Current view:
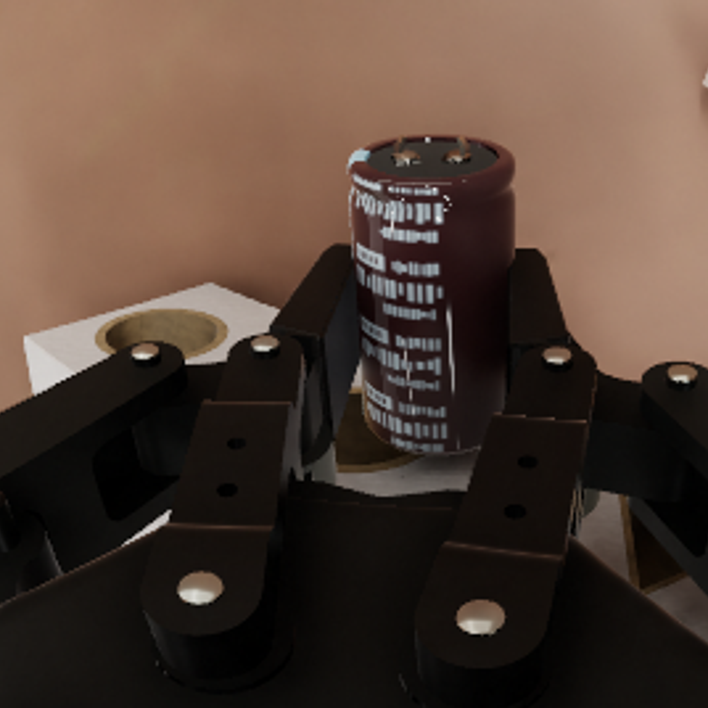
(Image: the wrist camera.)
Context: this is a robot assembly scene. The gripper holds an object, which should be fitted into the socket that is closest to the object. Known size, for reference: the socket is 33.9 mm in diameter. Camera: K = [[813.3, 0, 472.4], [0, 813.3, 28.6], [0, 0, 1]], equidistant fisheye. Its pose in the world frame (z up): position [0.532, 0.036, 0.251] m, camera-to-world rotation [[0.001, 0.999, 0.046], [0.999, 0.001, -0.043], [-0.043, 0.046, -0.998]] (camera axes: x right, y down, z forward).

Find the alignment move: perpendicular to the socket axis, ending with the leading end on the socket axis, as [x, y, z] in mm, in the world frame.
[0.0, -19.2, -3.3]
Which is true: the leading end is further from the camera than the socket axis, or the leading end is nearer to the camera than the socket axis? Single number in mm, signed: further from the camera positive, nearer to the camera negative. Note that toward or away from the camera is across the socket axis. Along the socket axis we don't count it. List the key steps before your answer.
Leading end at (438, 413), socket at (356, 426)
Gap along the axis ≈ 6.5 mm
Pushed straight in, it lands at (438, 437)
Its miss has a component of 13.3 px nearer to the camera
Scale that way ≈ 2.19 px/mm
Offset = 13.3 / 2.19 = 6.1 mm
=> -6.1
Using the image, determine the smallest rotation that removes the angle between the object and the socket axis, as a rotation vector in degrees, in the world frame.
[0, -6, 0]
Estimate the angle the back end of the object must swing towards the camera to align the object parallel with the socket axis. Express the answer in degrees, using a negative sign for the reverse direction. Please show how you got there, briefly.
Leading end at (438, 413)
50 mm back along its center line: (432, 206)
If it were straight, that would be at (435, 198)
The difference has a component of 6.9 px nearer to the camera
At about 1.3 px/mm, that's 6.9 / 1.3 = 5.3 mm
Its back end leans asin(5.3 / 50) = 6° that way, so its leading end points further from the camera
=> -6
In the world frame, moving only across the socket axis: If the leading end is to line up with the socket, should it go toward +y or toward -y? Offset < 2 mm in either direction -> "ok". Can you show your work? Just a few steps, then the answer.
Move to the right ≈ -18.5 mm, along [0.00, 0.99, -0.15]
Move further from the camera ≈ 6.1 mm, along [0.00, -0.15, -0.99]
y: -18.5 × 0.99 + 6.1 × -0.15 = -19.2 mm
=> -y
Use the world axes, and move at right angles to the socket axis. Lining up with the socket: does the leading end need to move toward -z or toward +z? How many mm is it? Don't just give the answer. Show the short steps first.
Move to the right ≈ -18.5 mm, along [0.00, 0.99, -0.15]
Move further from the camera ≈ 6.1 mm, along [0.00, -0.15, -0.99]
z: -18.5 × -0.15 + 6.1 × -0.99 = -3.3 mm
=> 3.3 mm -z
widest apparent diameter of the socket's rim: 148 px
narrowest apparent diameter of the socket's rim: 73 px
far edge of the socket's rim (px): (358, 392)
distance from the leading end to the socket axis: 19.5 mm
